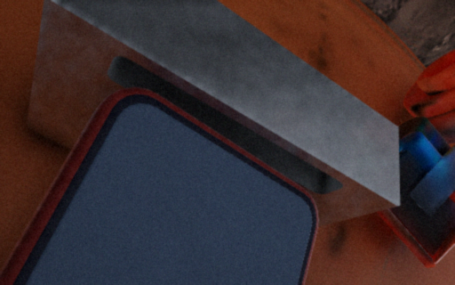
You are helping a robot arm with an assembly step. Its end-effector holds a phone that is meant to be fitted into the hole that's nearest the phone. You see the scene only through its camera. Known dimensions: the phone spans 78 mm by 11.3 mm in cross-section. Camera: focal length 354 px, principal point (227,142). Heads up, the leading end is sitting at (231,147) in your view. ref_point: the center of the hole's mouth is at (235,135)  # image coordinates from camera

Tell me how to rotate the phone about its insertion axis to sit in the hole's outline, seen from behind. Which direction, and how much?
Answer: Counterclockwise, 7 degrees
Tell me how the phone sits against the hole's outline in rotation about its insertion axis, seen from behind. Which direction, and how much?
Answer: Clockwise, 7 degrees
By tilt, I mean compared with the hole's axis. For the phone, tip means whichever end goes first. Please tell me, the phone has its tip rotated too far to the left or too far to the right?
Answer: Too far to the right.
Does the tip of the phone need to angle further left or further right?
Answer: Further left
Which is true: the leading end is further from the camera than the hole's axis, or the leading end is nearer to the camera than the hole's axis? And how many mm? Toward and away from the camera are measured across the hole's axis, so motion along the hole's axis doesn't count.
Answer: Further, 5 mm
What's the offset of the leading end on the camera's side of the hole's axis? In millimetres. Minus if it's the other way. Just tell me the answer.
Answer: -5
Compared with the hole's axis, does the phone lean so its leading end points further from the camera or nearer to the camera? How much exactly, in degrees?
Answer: Nearer, 9 degrees
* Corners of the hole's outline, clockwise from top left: (116,51), (348,186), (320,195), (105,76)
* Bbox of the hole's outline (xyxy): [105, 51, 348, 195]
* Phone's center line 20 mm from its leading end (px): (207,207)
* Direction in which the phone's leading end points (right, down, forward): [0.33, -0.85, 0.40]
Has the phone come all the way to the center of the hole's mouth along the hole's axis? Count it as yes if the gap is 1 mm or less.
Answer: Yes
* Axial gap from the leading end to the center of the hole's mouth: 1 mm
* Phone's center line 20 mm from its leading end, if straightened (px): (214,206)
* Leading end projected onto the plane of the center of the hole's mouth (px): (231,144)
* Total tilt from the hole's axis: 10 degrees
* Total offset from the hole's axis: 5 mm
